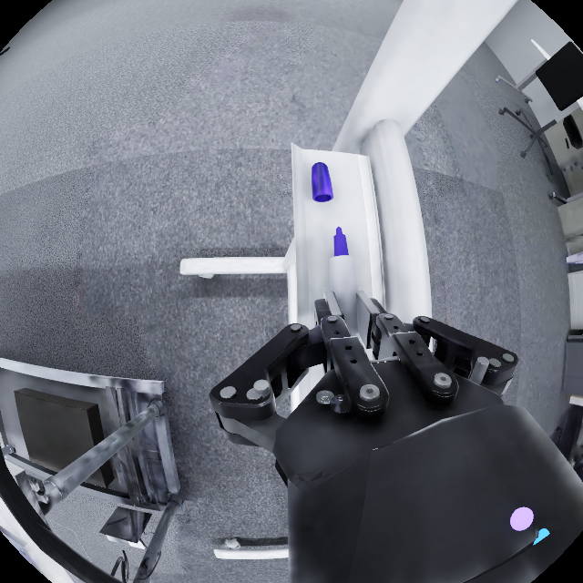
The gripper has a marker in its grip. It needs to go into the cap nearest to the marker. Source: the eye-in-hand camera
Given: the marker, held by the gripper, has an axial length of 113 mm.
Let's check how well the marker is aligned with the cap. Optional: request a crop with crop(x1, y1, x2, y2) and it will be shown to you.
crop(280, 170, 400, 290)
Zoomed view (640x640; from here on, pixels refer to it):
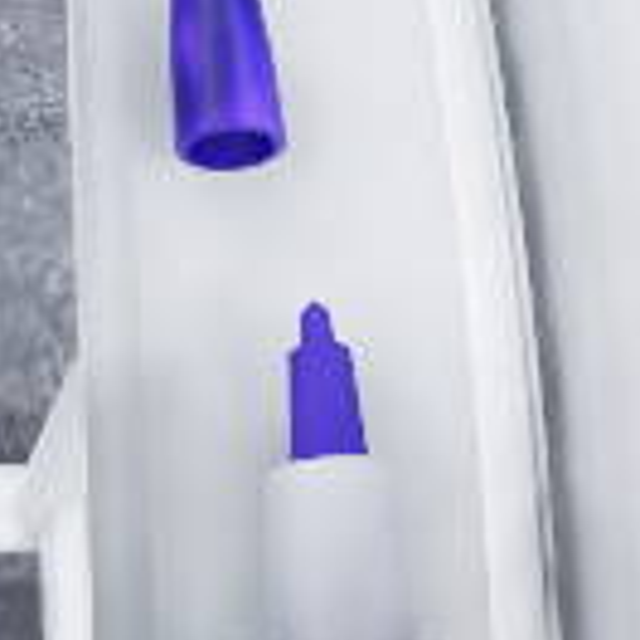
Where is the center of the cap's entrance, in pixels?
(231, 149)
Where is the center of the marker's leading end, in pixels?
(313, 298)
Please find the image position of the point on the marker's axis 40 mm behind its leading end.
(343, 614)
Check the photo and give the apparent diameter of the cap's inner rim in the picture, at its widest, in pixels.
88 px
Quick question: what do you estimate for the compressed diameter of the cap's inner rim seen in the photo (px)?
37 px
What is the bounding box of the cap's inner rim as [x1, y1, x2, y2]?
[187, 129, 275, 167]
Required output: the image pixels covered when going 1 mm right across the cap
7.5
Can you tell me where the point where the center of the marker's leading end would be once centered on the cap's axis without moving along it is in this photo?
(247, 311)
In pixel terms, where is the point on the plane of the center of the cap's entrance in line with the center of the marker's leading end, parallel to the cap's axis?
(294, 133)
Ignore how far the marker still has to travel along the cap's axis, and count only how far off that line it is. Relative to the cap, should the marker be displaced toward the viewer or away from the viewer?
Away from the viewer
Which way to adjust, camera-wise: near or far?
Far.
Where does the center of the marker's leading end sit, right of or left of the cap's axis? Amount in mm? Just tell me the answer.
Right, 8.6 mm
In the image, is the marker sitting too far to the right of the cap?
Yes
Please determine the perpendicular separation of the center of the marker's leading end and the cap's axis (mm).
9.1 mm
